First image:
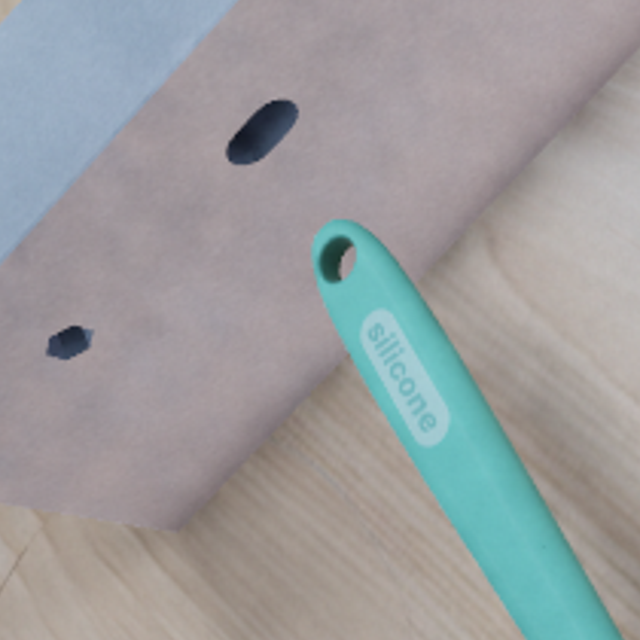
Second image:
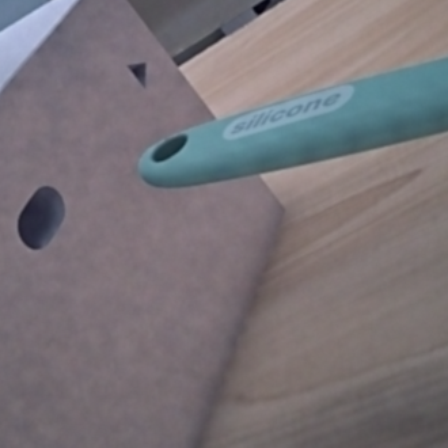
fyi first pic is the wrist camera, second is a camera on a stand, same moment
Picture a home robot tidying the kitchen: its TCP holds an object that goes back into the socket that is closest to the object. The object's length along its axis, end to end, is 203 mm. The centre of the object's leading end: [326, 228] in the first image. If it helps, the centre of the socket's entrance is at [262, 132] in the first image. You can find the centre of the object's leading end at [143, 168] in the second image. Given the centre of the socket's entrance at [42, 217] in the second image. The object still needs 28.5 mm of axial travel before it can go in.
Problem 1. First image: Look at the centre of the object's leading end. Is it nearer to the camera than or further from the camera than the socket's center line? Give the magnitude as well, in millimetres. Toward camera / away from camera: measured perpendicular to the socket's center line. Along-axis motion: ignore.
nearer, 1.9 mm

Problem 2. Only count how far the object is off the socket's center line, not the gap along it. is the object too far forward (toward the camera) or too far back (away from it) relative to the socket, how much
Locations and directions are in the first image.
too far forward, 1.9 mm

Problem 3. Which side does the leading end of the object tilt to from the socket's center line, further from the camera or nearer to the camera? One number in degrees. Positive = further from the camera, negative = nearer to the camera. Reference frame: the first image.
-6

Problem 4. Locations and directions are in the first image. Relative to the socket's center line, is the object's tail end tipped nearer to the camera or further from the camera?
further

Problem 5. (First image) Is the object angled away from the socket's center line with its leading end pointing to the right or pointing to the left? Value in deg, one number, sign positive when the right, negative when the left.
-2

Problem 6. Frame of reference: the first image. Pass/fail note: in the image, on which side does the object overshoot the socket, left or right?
Right

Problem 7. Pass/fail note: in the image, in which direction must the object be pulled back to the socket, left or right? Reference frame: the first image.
Left
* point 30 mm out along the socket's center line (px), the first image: [323, 245]
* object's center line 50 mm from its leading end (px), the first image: [475, 473]
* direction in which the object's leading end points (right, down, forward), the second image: [-0.76, 0.22, 0.61]
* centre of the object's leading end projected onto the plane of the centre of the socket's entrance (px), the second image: [44, 206]
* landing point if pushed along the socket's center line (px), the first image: [268, 121]

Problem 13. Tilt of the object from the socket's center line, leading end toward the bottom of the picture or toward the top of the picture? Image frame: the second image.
up

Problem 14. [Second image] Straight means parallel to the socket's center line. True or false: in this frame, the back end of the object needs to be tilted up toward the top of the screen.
True
